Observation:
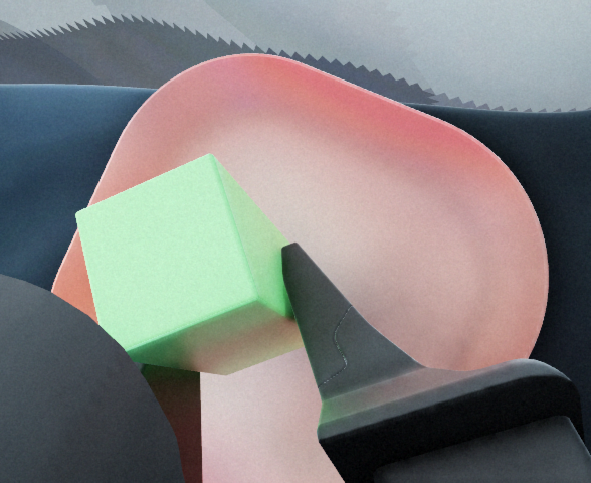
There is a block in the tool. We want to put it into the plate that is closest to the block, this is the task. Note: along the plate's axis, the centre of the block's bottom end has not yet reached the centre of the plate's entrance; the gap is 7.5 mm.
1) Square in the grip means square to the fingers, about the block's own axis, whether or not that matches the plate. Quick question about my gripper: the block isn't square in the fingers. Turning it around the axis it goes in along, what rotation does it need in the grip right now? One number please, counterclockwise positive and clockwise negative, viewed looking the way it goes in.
-2°

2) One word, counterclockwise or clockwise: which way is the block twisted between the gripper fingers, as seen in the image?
counterclockwise

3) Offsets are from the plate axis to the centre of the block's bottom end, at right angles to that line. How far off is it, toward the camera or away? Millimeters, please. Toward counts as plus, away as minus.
+1.2 mm

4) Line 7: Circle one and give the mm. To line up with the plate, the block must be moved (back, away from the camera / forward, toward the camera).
Back, away from the camera, 1.2 mm

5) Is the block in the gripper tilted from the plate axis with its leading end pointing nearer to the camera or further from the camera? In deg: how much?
4 degrees further

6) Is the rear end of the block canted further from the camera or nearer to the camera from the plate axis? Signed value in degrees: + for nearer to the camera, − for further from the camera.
4

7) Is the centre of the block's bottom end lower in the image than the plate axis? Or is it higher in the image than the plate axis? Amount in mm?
0.3 mm lower

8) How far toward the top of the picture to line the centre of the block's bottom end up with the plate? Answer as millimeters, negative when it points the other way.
0.3

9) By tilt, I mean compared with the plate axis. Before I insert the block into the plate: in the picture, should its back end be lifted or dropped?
Dropped

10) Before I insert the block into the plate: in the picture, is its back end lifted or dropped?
Lifted

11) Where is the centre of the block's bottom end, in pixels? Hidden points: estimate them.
[257, 307]

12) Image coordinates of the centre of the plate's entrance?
[262, 306]

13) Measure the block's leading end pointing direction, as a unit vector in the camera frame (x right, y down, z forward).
[0.27, 0.27, 0.93]

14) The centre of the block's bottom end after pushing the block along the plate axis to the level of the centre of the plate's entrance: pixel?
[266, 306]
